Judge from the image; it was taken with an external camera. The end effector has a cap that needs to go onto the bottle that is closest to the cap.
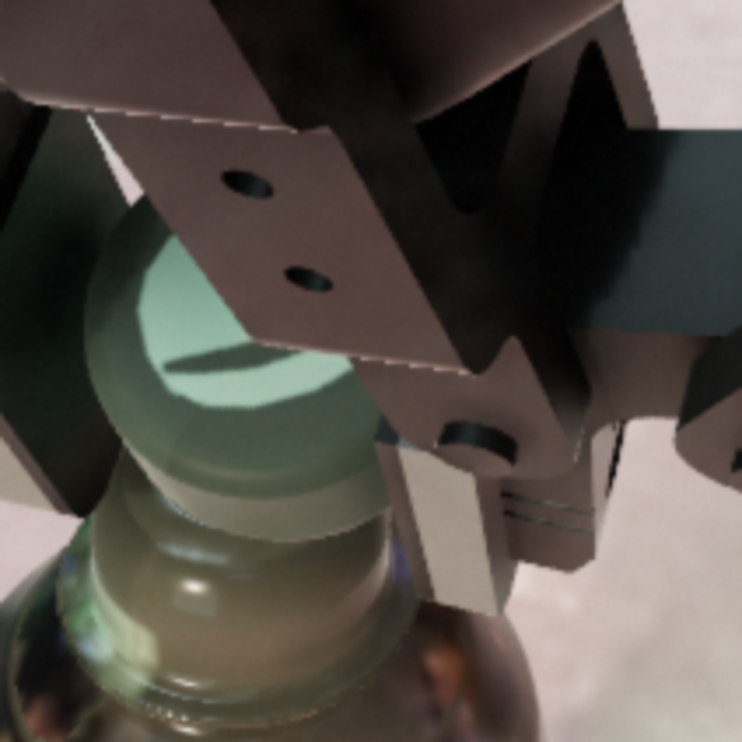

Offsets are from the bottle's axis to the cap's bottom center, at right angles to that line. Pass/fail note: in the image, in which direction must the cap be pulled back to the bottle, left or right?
Left
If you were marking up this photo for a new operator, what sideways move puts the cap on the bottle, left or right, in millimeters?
Left, 5 mm
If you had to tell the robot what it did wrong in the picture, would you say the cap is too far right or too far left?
I'd say it's too far right.
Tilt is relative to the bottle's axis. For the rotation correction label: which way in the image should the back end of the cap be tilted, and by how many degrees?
Right, 10°
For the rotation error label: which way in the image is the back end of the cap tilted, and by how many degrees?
Left, 10°
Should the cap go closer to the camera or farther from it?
Farther
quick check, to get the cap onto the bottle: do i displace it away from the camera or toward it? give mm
away from the camera, 2 mm
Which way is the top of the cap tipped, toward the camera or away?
toward
